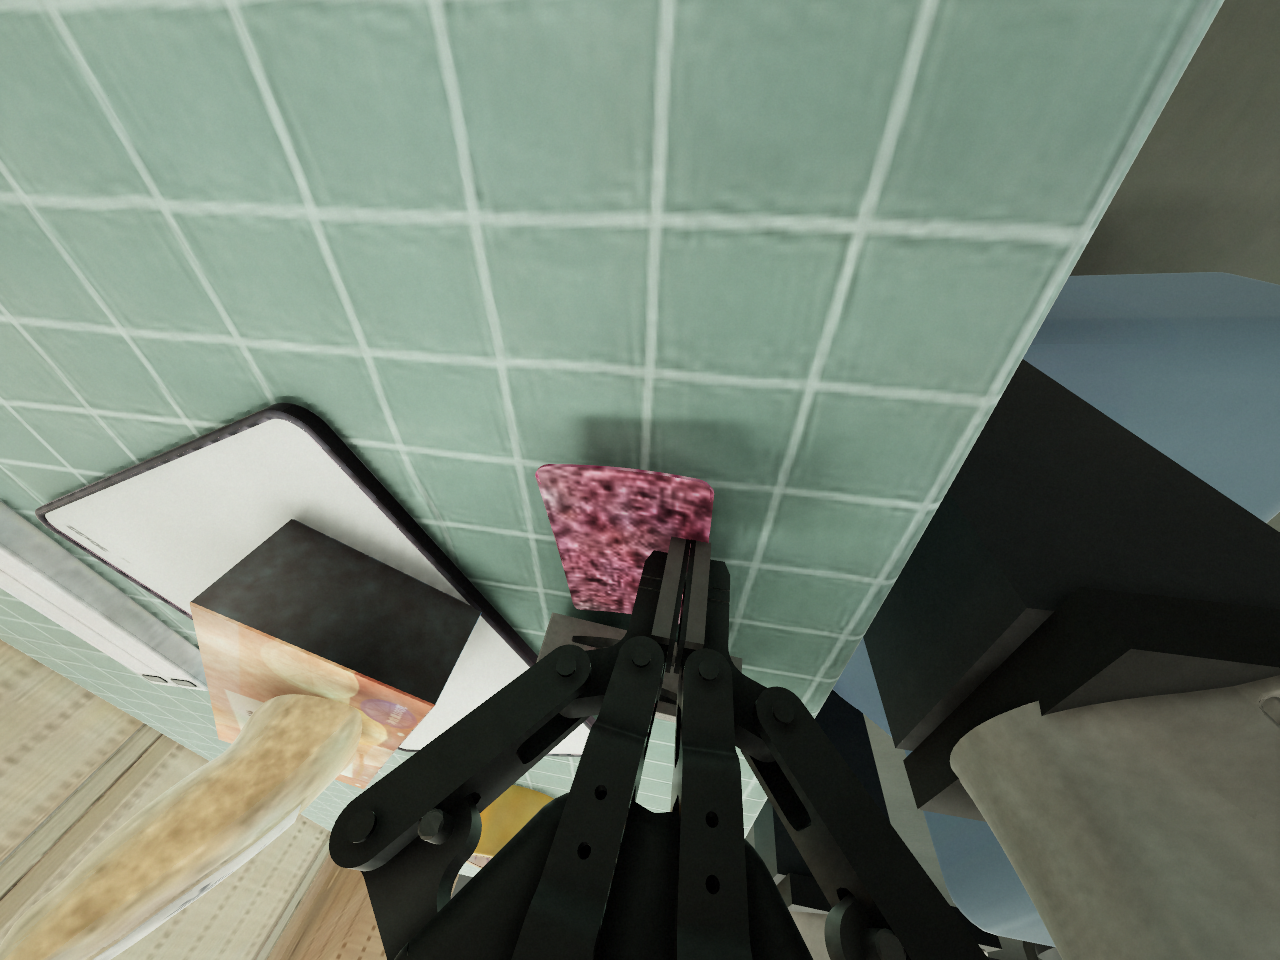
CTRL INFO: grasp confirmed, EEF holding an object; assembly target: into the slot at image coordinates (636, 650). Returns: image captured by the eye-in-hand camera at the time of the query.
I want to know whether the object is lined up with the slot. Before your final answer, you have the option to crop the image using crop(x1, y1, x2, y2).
crop(490, 420, 780, 710)
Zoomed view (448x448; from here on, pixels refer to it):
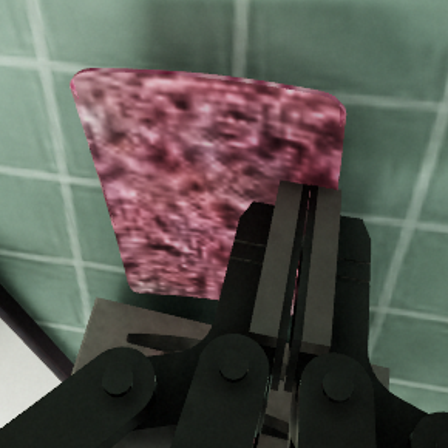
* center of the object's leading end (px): [225, 302]
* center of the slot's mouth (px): [226, 355]
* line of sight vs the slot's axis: 11.1°
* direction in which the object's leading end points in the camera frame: [0.04, 0.73, 0.69]
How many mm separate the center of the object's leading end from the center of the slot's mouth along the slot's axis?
Can't tell exactly from nearly end-on: probably 0 to 16 mm. A side view would settle it.
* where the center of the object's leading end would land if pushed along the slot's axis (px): [223, 308]
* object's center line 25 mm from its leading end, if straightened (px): [236, 278]
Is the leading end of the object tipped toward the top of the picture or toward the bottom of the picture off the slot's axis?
down
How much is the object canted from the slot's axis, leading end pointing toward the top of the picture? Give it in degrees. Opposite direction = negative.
-15.1
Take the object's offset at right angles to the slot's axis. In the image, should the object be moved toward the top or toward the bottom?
Bottom
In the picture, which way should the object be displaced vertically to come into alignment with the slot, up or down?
Down
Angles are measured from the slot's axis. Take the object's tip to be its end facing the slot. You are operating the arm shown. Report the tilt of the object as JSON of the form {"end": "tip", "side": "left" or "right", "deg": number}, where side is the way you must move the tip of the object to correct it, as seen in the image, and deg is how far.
{"end": "tip", "side": "left", "deg": 8.9}
